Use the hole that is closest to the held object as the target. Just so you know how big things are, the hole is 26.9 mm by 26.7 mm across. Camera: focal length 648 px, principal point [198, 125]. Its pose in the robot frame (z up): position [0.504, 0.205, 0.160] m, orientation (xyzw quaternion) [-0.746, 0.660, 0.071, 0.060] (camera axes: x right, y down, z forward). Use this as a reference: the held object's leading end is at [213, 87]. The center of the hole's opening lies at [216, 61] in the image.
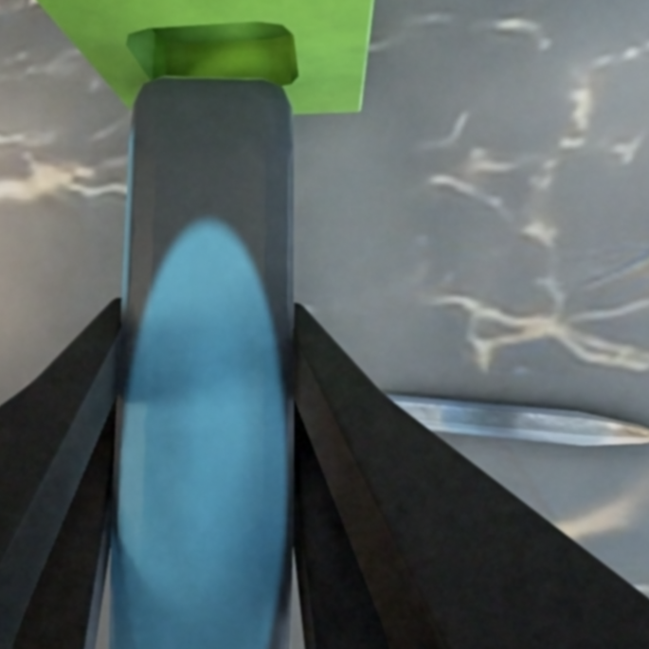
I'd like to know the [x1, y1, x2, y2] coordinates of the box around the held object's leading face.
[140, 69, 286, 103]
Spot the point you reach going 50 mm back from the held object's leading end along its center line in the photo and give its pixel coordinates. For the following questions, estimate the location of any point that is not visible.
[205, 392]
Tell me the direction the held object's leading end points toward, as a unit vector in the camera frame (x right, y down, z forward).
[0.03, -0.98, 0.19]
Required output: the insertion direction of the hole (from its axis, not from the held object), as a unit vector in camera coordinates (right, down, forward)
[0.03, -0.95, 0.32]
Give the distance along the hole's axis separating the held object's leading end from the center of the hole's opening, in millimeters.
3.2 mm
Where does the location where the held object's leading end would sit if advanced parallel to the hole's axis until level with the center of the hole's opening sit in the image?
[213, 70]
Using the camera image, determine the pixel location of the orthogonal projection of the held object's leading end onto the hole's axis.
[215, 78]
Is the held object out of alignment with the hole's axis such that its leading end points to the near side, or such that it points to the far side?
Near side
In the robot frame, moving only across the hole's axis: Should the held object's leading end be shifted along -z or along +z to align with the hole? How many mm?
+z, 3.8 mm
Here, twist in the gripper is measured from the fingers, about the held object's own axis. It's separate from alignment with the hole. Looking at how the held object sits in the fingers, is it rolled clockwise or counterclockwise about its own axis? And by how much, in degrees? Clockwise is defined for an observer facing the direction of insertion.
Counterclockwise, 1°
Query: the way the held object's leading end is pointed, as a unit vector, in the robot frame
[0.97, 0.13, -0.20]
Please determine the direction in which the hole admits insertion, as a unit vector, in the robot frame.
[0.94, 0.14, -0.32]
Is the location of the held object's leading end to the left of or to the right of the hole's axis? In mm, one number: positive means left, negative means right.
0.4
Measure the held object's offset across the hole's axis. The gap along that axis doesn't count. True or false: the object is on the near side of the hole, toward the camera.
False
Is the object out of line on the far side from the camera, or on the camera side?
On the far side from the camera, 4.1 mm.
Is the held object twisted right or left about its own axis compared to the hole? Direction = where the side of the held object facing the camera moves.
Right
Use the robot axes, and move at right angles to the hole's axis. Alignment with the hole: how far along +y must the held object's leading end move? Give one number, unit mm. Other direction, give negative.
-0.9
